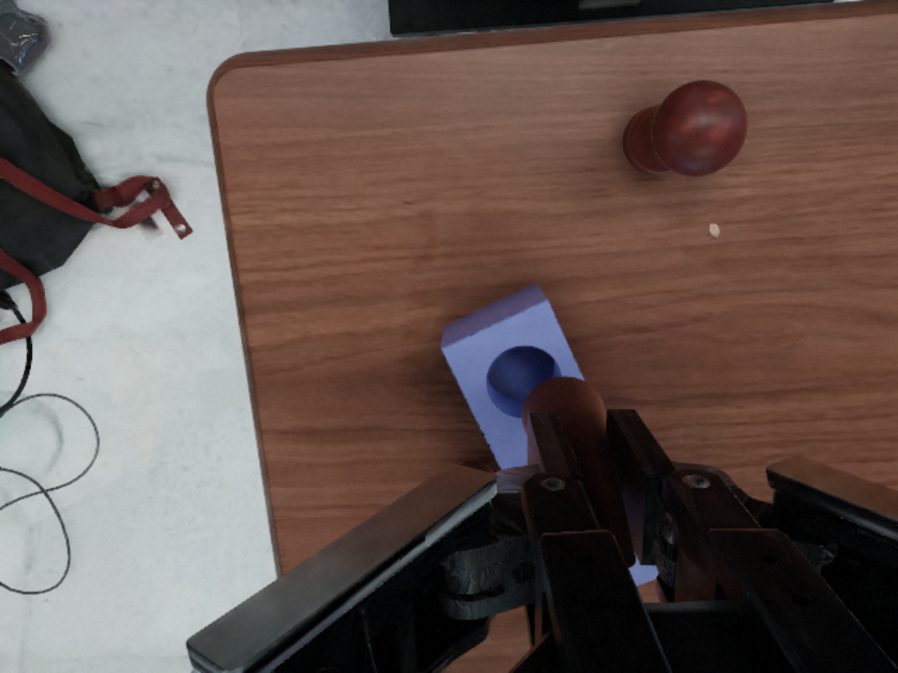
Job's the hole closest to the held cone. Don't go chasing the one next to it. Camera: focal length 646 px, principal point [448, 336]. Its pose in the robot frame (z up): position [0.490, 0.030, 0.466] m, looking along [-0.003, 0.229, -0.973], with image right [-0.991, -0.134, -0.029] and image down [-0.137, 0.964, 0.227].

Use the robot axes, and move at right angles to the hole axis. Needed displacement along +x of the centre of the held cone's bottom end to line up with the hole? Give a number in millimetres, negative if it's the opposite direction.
+9
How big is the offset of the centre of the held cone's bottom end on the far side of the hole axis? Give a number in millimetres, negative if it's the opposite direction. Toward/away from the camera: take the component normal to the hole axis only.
+4
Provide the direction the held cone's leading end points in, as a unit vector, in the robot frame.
[0.02, -0.01, -1.00]
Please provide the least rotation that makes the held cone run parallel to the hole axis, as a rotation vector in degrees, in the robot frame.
[1, 1, 0]
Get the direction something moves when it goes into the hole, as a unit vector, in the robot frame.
[0.00, 0.00, -1.00]
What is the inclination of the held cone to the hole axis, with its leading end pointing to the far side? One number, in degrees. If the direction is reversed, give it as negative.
-1
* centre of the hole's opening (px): [524, 382]
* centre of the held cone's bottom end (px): [563, 415]
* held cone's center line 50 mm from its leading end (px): [598, 495]
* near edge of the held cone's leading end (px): [550, 378]
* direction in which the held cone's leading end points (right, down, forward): [0.01, -0.24, 0.97]
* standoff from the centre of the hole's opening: 32 mm
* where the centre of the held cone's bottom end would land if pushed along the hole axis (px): [549, 384]
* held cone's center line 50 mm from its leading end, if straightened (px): [594, 492]
